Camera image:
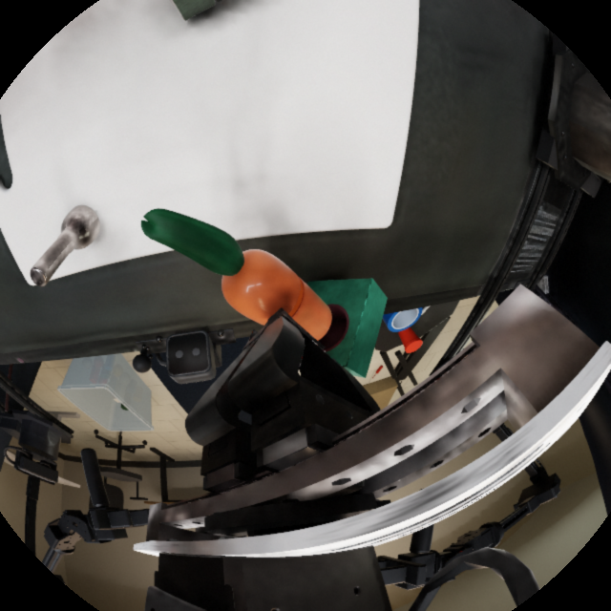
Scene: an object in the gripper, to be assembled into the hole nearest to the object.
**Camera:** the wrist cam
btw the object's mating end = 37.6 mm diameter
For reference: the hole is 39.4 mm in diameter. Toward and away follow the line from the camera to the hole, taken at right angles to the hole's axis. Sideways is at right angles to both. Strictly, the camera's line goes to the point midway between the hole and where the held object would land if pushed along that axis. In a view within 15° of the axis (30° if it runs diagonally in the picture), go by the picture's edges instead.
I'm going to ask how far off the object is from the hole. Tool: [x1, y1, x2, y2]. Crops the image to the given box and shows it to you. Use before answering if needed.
[140, 150, 370, 380]
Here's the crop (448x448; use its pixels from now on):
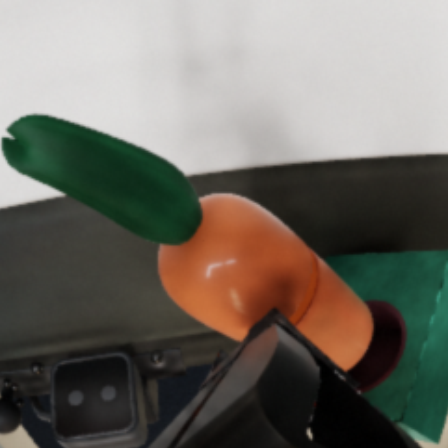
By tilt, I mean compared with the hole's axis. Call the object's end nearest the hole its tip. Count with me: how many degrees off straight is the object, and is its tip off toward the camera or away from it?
4.9 degrees, away from the camera.
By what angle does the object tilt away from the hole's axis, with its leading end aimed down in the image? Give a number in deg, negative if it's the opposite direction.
-1.1
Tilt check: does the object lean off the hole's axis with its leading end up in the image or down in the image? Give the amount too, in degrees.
1.1 degrees up
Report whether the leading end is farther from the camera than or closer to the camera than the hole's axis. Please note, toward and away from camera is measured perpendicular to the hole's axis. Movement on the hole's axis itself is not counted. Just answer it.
closer
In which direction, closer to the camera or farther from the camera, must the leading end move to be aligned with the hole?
farther
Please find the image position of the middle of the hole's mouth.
(359, 346)
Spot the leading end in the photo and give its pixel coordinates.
(334, 335)
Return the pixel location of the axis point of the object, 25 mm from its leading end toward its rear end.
(294, 308)
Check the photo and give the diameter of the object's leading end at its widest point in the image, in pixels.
89
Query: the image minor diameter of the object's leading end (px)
68
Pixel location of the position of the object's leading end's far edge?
(308, 316)
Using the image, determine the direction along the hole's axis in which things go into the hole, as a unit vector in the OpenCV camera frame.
[0.60, 0.47, 0.65]
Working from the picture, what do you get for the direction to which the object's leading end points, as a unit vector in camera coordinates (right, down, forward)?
[0.56, 0.42, 0.71]
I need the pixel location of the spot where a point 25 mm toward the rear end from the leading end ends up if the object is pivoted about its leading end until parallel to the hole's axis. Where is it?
(292, 304)
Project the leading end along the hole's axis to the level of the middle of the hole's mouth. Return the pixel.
(359, 353)
